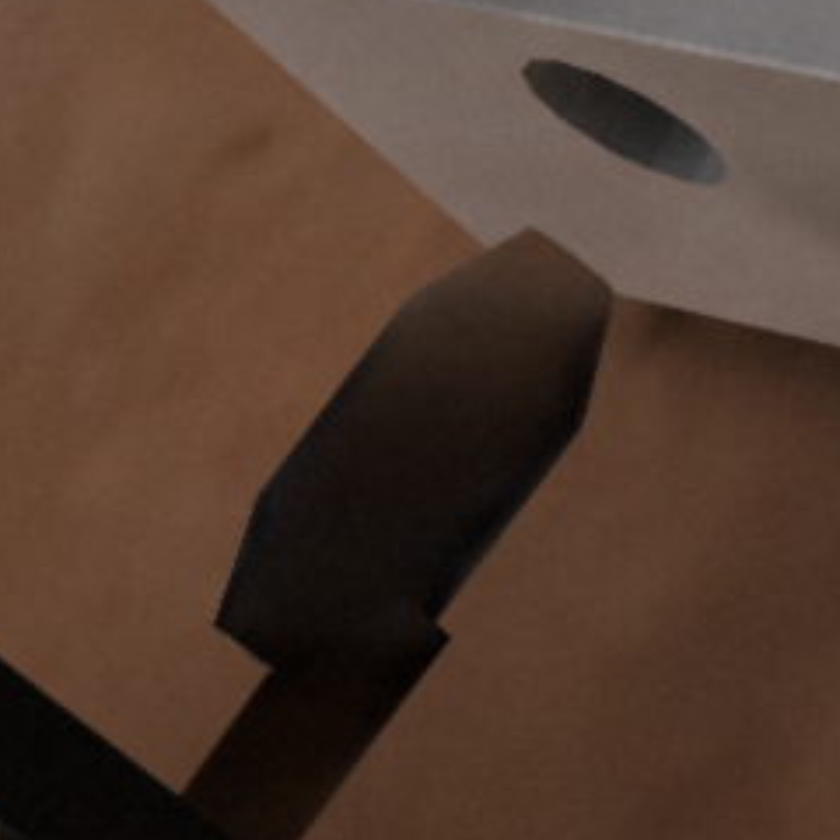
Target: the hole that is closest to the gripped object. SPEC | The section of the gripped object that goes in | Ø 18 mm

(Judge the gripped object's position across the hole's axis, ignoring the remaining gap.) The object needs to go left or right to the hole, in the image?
Left
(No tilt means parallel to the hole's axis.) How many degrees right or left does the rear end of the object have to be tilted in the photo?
7° right.
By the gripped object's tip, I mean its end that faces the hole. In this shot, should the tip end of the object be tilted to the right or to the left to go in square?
It should be tilted to the left.
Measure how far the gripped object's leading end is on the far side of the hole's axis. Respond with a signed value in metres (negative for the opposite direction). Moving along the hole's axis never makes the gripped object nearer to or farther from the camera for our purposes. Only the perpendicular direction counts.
0.0005
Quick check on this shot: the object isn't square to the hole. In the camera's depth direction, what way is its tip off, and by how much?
Toward the camera, 8°
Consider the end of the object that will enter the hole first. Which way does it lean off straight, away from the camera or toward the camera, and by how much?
Toward the camera, 8°
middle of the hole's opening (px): (625, 122)
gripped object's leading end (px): (571, 259)
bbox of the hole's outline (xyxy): [523, 60, 727, 184]
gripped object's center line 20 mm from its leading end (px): (424, 457)
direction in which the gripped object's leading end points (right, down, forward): [0.59, -0.80, 0.09]
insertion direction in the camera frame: [0.48, -0.84, 0.24]
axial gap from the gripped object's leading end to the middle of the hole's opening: 0.0121 m
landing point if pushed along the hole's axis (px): (640, 133)
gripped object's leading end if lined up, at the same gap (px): (555, 248)
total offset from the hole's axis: 0.0016 m
